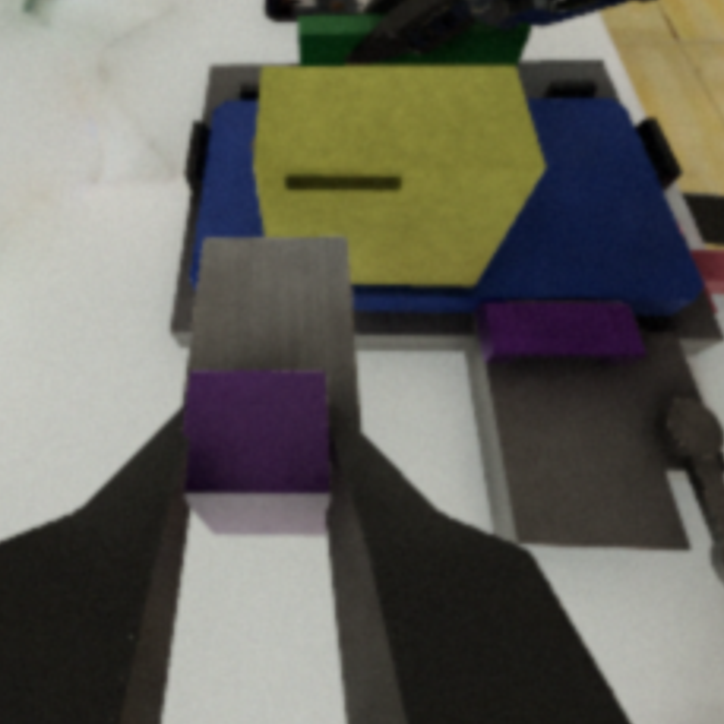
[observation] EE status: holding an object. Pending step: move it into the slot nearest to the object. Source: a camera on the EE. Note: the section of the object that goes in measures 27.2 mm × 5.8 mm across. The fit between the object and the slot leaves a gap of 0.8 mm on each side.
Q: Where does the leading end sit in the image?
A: [275, 243]
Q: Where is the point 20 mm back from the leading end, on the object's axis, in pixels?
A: [272, 351]
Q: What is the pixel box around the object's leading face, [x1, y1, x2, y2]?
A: [202, 234, 347, 251]
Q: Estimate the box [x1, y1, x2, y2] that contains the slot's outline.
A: [283, 175, 403, 191]
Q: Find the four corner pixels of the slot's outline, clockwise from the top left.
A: [283, 175], [403, 176], [400, 191], [285, 190]
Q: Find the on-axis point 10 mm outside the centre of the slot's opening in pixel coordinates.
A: [344, 220]
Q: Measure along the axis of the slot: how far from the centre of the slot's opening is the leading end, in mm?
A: 25 mm
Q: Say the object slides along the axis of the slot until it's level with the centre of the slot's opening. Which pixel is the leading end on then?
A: [280, 136]
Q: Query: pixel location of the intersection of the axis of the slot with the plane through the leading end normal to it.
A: [346, 283]
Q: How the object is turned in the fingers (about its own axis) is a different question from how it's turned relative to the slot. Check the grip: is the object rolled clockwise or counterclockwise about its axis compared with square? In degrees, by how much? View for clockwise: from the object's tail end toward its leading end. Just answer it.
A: 6 deg counterclockwise
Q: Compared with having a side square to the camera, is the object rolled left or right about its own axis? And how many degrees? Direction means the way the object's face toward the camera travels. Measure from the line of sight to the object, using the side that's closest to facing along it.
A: 4 deg left
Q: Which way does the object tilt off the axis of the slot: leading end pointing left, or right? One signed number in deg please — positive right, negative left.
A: -1
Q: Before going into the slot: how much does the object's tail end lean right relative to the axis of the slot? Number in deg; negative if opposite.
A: 1
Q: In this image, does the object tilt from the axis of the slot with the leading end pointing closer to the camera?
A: no
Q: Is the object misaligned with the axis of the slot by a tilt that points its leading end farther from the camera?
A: yes
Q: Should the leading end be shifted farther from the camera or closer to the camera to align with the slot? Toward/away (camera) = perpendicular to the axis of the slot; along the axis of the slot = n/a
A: farther
